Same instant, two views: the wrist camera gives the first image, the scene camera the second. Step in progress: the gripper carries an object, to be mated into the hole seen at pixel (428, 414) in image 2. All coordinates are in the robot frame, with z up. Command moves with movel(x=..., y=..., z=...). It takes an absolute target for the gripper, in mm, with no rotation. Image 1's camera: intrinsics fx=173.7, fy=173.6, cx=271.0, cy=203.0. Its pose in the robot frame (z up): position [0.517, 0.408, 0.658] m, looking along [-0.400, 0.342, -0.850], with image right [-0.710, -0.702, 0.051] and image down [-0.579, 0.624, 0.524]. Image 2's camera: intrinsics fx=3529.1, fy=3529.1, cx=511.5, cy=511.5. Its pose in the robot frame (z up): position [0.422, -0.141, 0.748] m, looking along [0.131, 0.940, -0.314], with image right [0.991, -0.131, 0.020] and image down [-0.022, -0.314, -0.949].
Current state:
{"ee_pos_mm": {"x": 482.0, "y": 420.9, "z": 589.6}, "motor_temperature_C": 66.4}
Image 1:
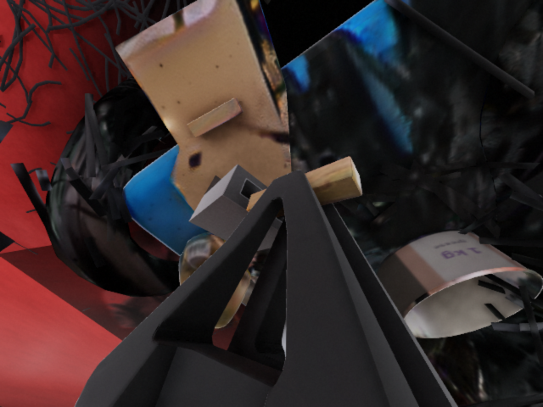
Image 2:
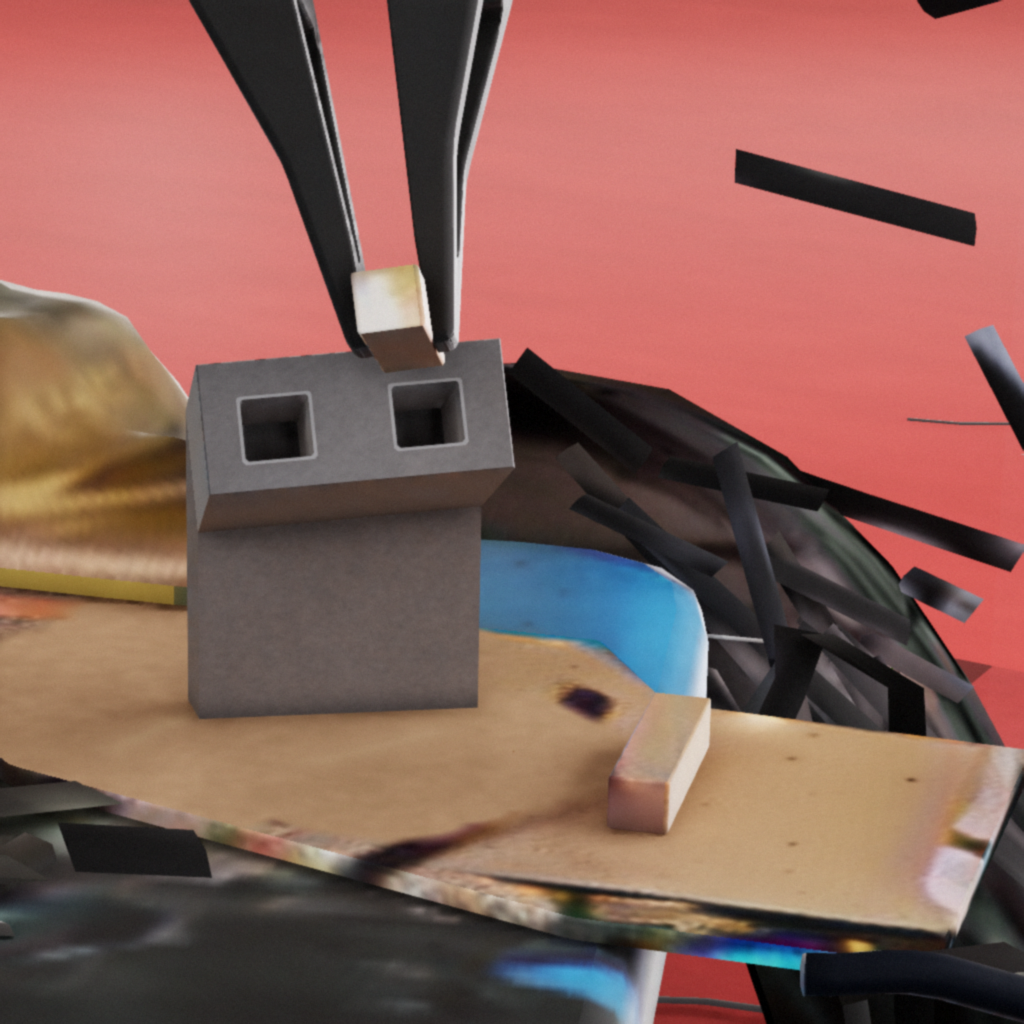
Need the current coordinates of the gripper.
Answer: {"x": 482.0, "y": 420.9, "z": 589.6}
